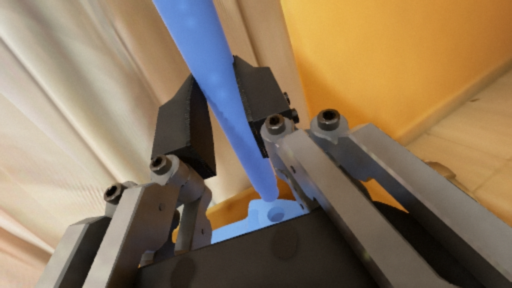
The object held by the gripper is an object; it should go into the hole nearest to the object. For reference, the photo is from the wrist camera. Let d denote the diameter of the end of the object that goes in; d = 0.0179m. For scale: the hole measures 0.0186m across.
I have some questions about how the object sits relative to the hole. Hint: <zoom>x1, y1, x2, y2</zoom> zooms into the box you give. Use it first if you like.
<zoom>210, 140, 340, 270</zoom>
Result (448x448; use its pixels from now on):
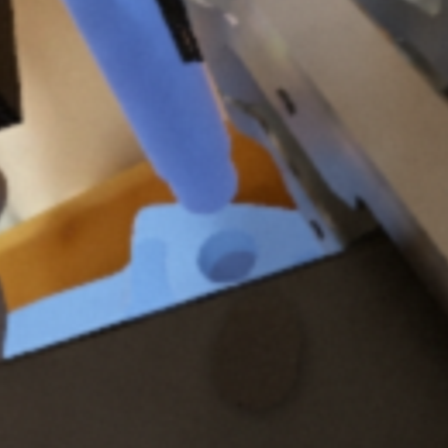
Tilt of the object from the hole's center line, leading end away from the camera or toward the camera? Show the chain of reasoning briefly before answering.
If it were straight, the object would be seen about 42° from end-on
It's seen about 29° from end-on
Its rear end leans 42 - 29 = 13° toward the camera, so its leading end points away from the camera
So: Away
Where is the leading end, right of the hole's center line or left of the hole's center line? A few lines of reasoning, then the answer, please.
Leading end at (206, 185), hole at (227, 254)
Gap along the axis ≈ 30.9 mm
Pushed straight in, it lands at (235, 249)
Its miss has a component of 9.7 px right
Scale that way ≈ 3.3 px/mm
Offset = 9.7 / 3.3 = 2.9 mm
So: Right
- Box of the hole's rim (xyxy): [197, 228, 257, 283]
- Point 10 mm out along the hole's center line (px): (218, 235)
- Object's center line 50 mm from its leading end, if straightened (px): (147, 54)
